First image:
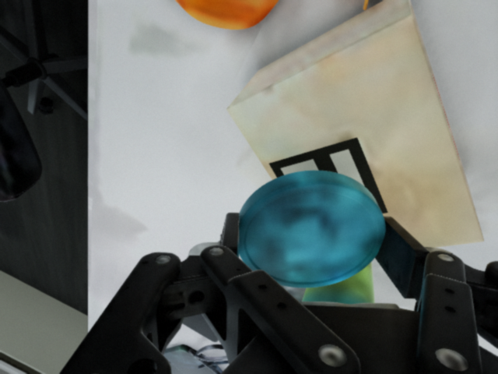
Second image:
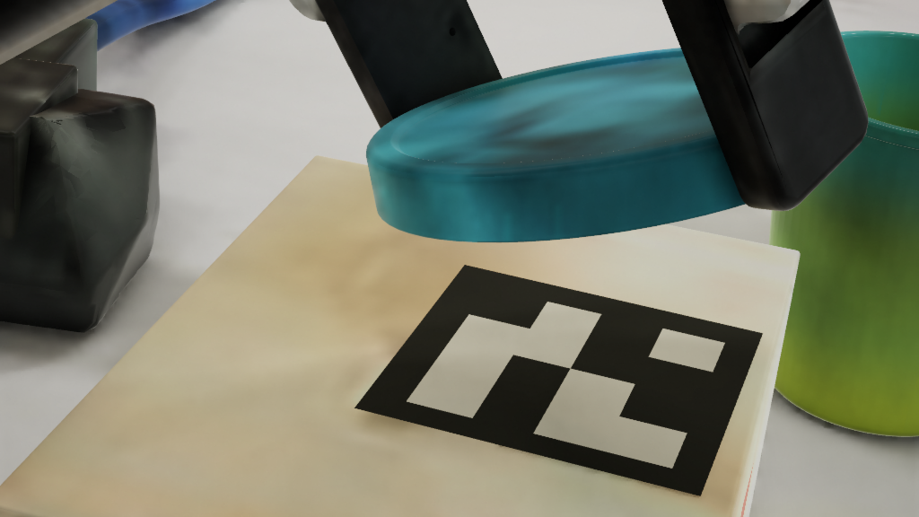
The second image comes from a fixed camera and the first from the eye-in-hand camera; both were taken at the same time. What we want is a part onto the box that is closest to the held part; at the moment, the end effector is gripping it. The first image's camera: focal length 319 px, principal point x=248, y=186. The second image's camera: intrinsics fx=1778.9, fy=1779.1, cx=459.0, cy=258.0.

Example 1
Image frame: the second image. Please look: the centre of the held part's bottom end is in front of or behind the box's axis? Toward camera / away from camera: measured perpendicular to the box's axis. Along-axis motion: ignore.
in front

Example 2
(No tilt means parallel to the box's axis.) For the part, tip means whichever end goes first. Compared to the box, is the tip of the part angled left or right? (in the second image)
Right.

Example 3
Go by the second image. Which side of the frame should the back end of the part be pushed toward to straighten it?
Right

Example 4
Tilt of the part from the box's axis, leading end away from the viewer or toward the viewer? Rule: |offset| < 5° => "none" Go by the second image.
toward

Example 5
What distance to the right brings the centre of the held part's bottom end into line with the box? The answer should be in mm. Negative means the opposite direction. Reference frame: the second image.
-20.5

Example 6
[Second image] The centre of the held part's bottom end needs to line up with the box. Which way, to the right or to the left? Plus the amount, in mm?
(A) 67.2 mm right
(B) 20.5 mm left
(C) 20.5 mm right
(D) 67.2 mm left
B
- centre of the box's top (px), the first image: x=355, y=176
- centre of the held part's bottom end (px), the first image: x=307, y=228
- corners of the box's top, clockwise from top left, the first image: x=224, y=109, x=412, y=13, x=485, y=243, x=324, y=262
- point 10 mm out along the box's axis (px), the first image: x=353, y=187
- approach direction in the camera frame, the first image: [0.32, -0.62, 0.72]
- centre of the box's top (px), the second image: x=458, y=353
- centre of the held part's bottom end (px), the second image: x=614, y=166
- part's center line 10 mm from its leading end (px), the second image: x=603, y=100
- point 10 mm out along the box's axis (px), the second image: x=464, y=299
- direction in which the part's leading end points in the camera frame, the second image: [0.18, 0.94, 0.28]
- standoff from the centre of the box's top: 38.3 mm
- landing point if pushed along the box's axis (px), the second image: x=583, y=386
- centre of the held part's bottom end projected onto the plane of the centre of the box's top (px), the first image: x=319, y=183

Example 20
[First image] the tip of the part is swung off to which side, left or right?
left

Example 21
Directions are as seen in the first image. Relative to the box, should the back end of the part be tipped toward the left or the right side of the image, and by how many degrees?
Toward the left side, 18 degrees

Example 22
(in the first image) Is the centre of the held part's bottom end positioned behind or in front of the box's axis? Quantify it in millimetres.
behind, 9.7 mm

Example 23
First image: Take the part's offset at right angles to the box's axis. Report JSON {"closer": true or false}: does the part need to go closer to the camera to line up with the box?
{"closer": true}
